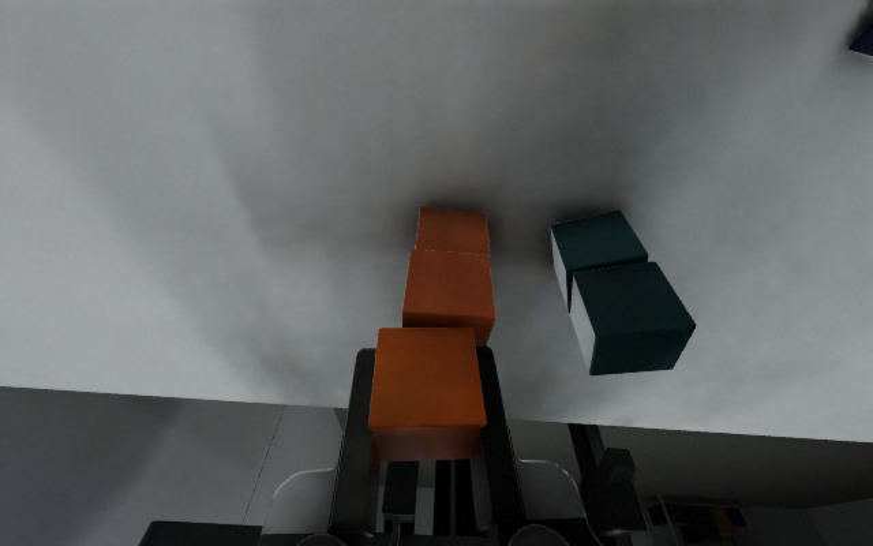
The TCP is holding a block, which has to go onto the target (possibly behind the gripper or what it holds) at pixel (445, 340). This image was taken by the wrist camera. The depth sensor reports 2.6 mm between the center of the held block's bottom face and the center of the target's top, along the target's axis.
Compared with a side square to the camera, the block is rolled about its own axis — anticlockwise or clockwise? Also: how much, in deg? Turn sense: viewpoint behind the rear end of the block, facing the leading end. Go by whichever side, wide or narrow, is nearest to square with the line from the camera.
3 degrees clockwise
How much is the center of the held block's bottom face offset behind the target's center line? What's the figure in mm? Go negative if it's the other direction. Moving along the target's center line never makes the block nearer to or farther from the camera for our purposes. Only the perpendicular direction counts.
2.6
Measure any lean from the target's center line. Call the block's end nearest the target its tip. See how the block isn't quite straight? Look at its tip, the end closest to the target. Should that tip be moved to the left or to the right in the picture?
Right
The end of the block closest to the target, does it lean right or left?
It leans left.
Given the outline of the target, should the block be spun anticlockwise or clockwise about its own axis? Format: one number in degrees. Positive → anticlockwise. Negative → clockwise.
0
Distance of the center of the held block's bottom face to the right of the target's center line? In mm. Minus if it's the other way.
-5.9
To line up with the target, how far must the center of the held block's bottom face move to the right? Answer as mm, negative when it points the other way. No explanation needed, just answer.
5.9
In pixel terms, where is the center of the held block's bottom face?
[424, 351]
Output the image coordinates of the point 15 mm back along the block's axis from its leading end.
[425, 401]
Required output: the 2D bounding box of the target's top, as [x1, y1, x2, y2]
[401, 310, 497, 364]
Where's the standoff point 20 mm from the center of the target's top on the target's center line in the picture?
[443, 409]
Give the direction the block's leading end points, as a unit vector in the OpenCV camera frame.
[-0.05, -0.70, 0.71]
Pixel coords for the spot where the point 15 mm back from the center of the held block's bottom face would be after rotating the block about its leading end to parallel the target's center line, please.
[421, 402]
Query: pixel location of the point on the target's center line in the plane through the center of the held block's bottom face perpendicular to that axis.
[445, 348]
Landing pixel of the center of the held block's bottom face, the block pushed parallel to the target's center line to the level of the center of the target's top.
[425, 344]
